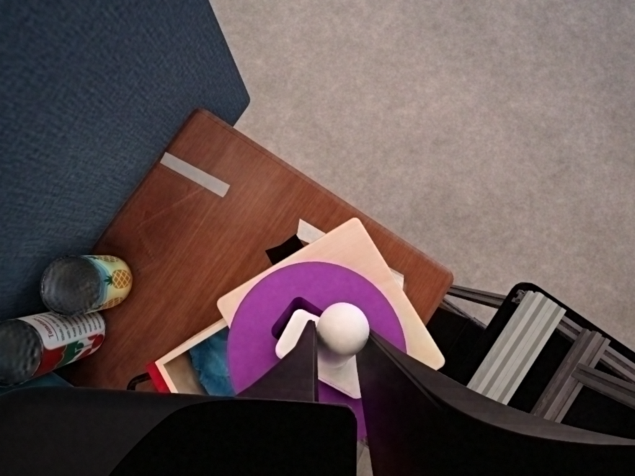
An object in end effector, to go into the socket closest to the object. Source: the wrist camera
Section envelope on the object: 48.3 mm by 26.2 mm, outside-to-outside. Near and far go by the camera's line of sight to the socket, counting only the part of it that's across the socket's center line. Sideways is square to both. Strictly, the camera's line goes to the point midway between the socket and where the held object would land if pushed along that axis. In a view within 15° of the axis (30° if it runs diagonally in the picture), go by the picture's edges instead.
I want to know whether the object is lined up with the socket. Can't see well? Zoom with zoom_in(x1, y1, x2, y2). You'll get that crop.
zoom_in(210, 256, 430, 476)
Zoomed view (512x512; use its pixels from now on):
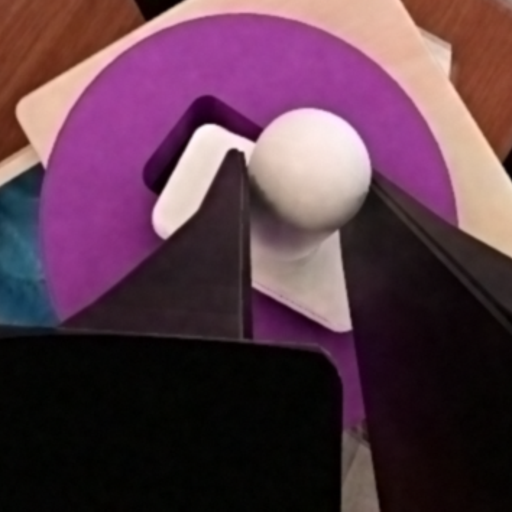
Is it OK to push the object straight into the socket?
No. Swing the object's tail end 3° away from the camera, pivoting on its leading end. Turn it 8° clockwise, as seen from its tail end. Move the object 6.3 mm left and 6.4 mm away from the camera. Then guide it straight in.
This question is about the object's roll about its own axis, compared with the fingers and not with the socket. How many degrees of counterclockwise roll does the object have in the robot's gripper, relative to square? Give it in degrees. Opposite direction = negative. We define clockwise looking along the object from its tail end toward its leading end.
-22
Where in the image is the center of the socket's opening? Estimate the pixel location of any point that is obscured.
[256, 191]
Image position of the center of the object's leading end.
[270, 225]
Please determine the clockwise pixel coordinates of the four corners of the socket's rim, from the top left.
[203, 88], [375, 203], [319, 312], [134, 178]
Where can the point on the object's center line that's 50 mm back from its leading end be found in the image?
[316, 160]
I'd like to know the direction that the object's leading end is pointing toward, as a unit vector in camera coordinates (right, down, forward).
[-0.12, 0.54, 0.83]
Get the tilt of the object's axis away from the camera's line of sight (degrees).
14°
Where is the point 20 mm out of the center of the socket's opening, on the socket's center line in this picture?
[269, 162]
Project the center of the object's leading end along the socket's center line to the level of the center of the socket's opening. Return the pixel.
[267, 229]
